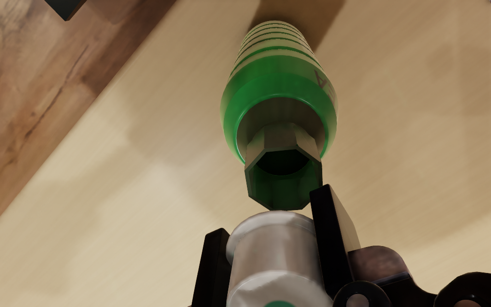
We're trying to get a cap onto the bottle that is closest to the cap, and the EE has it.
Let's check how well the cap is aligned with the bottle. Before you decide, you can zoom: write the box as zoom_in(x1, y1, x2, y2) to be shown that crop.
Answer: zoom_in(160, 67, 400, 307)
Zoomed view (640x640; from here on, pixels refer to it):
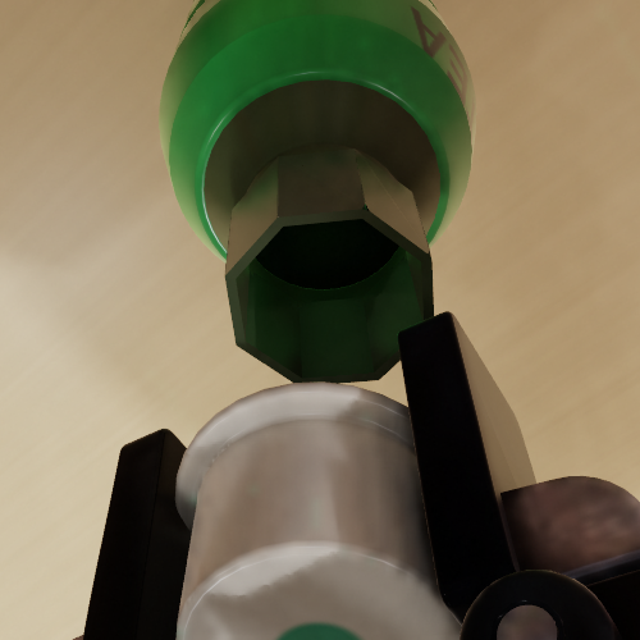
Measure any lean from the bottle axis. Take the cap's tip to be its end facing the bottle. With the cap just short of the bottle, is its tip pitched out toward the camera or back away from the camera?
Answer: Back away from the camera
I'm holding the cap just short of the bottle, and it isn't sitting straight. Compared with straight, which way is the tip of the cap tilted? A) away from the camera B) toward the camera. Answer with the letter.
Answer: A
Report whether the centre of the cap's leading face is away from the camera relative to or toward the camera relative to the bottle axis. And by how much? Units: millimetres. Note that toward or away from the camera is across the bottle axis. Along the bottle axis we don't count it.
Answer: Away, 17.2 mm
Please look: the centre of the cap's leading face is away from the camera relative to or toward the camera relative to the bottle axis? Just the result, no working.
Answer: Away
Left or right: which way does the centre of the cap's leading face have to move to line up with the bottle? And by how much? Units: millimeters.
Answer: Right, 3.3 mm
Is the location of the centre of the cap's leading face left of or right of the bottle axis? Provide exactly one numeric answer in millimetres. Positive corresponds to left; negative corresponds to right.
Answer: 3.3
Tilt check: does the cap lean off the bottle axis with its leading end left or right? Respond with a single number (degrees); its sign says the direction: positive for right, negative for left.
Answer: 1
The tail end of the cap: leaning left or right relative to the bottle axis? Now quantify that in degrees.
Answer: Left, 1 degree
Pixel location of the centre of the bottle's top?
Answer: (330, 304)
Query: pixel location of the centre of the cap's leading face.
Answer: (318, 497)
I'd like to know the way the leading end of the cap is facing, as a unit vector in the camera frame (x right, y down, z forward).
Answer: [0.08, -0.43, 0.90]
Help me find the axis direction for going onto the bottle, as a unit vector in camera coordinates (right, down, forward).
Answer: [0.05, -0.47, 0.88]
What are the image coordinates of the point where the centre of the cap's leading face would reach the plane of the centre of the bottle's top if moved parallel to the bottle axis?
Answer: (313, 406)
